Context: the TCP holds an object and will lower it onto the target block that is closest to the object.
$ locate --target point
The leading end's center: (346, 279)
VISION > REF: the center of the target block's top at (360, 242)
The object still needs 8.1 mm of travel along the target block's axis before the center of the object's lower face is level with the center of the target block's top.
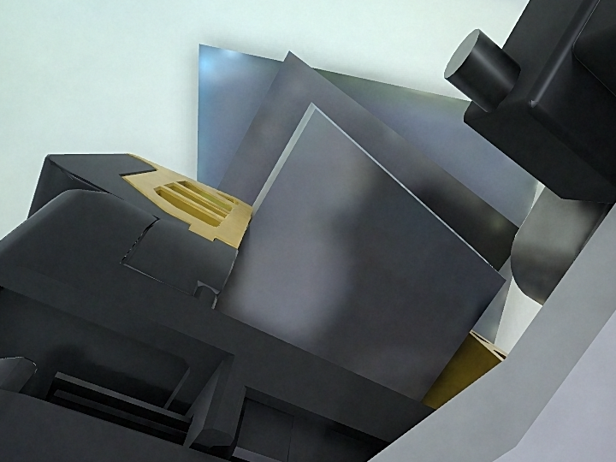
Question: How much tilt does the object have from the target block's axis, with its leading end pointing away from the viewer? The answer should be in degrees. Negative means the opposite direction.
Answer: -6
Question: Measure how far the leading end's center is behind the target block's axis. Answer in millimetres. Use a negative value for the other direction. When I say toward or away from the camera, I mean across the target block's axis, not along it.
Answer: +8.7
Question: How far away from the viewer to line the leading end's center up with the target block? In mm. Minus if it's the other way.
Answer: -8.7
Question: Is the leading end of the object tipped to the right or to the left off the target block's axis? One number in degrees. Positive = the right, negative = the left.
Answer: -3
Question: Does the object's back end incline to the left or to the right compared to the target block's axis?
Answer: right
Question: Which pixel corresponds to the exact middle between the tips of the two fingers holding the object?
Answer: (348, 280)
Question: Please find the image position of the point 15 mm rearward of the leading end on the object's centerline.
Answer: (351, 300)
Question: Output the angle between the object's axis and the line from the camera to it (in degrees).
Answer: 24
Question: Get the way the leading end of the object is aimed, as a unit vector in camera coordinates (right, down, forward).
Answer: [-0.18, -0.44, 0.88]
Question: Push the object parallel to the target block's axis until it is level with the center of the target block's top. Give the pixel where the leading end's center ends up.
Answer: (345, 271)
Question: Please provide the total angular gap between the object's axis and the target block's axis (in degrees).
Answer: 7
